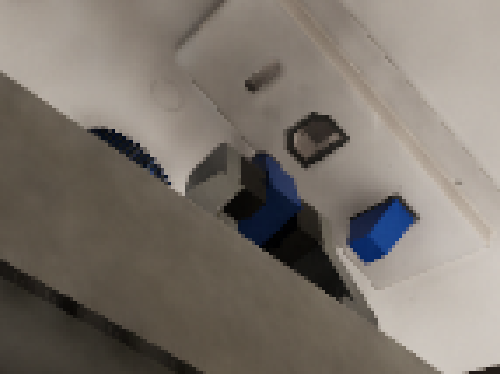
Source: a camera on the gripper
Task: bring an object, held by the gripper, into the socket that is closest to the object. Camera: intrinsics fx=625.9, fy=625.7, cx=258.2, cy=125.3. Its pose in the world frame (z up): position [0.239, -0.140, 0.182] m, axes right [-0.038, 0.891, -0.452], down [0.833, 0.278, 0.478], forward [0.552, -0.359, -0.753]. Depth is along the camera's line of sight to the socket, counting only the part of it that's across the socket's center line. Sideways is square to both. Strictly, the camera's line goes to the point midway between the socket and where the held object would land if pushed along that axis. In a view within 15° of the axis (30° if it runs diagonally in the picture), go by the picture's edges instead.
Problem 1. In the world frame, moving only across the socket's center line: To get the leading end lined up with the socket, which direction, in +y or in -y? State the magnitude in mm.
9.5 mm +y

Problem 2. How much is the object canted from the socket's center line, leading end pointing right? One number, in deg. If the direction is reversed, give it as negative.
-24

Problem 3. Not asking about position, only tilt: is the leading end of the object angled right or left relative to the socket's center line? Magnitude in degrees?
24° left

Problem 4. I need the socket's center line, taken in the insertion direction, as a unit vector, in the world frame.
[0.00, 0.00, -1.00]
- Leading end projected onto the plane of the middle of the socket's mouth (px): (287, 131)
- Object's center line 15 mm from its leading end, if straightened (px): (229, 199)

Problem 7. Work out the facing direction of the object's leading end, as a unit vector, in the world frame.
[0.12, -0.53, -0.84]

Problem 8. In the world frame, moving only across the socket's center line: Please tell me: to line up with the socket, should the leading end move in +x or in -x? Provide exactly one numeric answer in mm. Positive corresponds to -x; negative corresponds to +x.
0.4

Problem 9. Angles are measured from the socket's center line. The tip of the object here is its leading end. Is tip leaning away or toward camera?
away

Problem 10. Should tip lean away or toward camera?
toward
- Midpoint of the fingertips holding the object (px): (259, 191)

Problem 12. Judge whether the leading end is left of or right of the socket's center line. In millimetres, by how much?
8.2 mm left

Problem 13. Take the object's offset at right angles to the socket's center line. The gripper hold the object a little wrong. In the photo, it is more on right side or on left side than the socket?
Left side
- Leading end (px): (252, 172)
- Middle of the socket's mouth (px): (312, 138)
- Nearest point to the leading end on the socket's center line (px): (279, 180)
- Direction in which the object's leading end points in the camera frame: [-0.09, -0.45, 0.89]
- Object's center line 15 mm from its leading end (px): (257, 198)
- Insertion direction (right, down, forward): [0.45, -0.48, 0.75]
